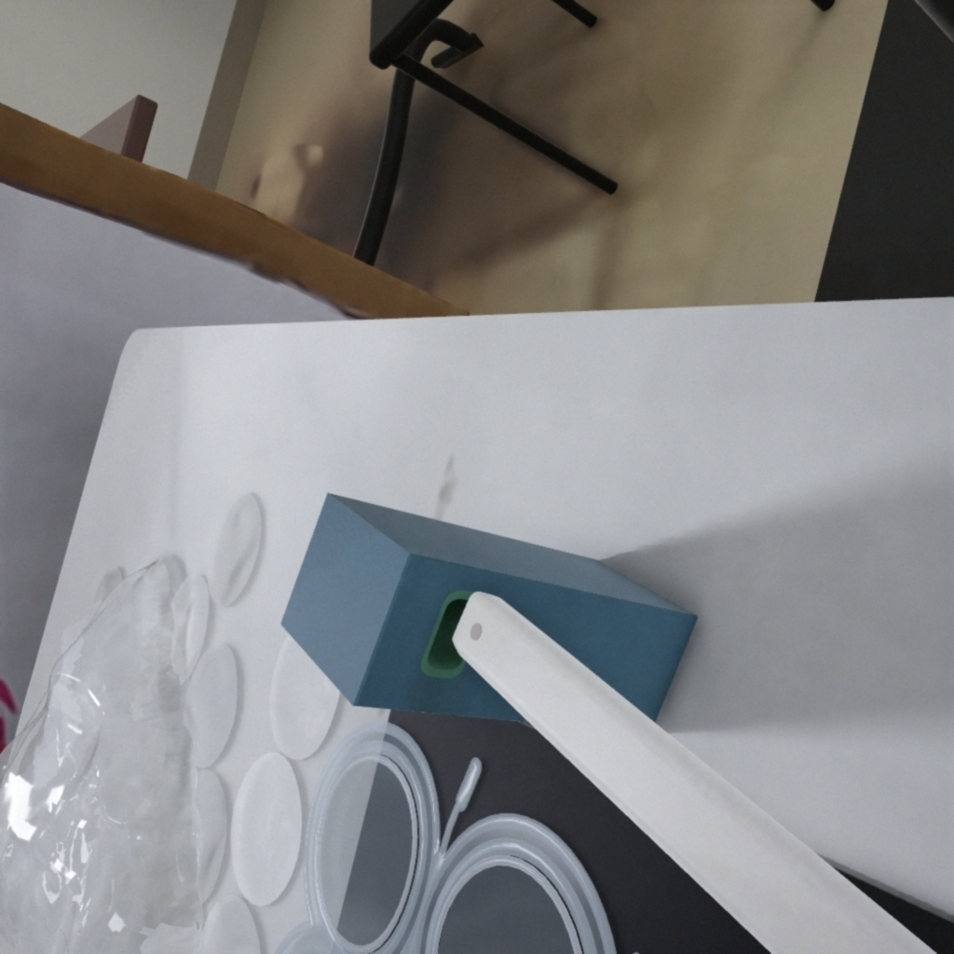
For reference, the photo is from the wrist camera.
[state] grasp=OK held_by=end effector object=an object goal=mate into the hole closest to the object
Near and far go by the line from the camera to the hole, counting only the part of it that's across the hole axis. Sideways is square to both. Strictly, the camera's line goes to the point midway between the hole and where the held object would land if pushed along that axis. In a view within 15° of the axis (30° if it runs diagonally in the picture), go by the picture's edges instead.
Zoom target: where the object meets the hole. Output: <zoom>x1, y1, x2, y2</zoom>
<zoom>340, 490, 680, 830</zoom>
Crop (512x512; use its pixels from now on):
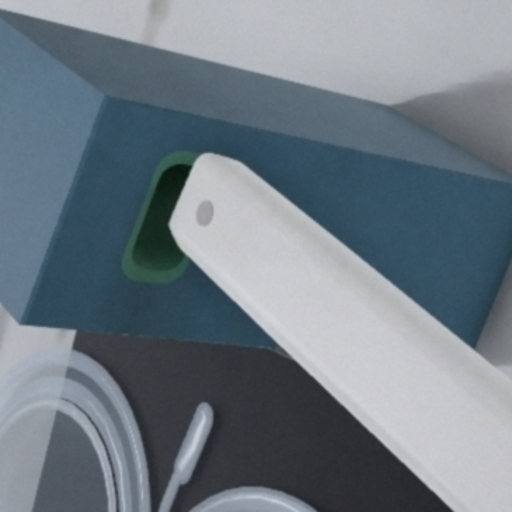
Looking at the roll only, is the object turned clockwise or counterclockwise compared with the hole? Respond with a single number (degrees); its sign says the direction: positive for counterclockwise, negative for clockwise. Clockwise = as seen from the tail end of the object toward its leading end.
-2
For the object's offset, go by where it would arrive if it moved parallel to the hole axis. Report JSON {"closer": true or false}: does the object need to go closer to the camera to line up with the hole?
{"closer": false}
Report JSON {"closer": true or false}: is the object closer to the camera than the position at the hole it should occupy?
{"closer": true}
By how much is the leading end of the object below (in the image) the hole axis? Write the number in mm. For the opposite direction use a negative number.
-4
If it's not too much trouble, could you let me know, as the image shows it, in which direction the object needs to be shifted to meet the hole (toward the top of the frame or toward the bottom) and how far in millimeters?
Toward the bottom of the frame, 4 mm
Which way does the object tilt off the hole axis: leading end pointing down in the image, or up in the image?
up
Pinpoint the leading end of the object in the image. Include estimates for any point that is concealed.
(194, 190)
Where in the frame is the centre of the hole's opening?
(172, 218)
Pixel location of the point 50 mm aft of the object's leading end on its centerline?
(470, 432)
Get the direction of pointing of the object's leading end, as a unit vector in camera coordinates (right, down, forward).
[-0.50, -0.31, 0.81]
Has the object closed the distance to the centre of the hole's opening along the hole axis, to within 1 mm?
no
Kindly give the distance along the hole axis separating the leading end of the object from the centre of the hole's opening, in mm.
9 mm
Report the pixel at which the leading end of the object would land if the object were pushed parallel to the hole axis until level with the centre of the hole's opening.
(155, 161)
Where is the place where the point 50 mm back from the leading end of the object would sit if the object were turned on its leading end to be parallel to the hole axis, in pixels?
(486, 416)
